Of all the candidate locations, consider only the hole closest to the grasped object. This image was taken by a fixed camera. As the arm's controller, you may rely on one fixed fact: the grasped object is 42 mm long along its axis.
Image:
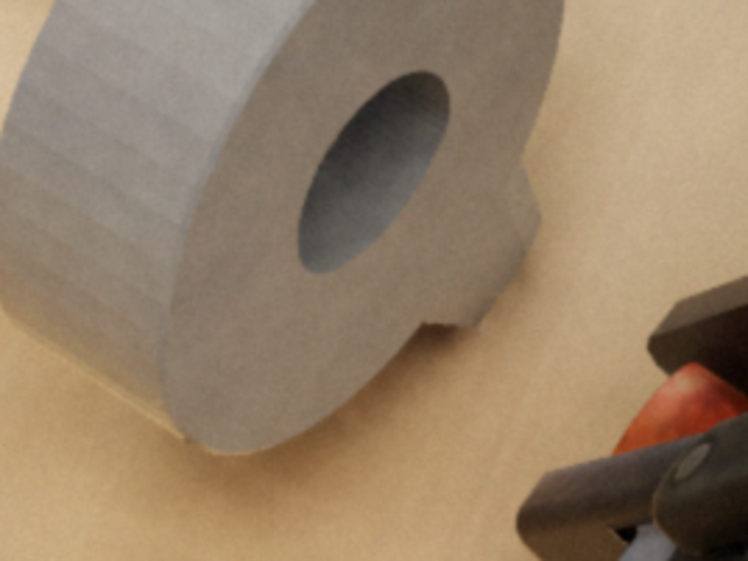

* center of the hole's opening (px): x=375, y=170
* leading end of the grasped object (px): x=641, y=440
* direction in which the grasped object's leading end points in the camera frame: [-0.77, -0.50, 0.39]
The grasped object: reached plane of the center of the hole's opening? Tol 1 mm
no
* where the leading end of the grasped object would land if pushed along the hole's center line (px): x=364, y=275
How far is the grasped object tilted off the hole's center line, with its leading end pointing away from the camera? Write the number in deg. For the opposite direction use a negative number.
-7
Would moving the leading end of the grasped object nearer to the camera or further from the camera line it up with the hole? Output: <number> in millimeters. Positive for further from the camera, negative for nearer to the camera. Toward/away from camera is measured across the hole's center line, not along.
-10.4
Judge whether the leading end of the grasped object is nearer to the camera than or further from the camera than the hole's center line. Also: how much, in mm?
further, 10.4 mm
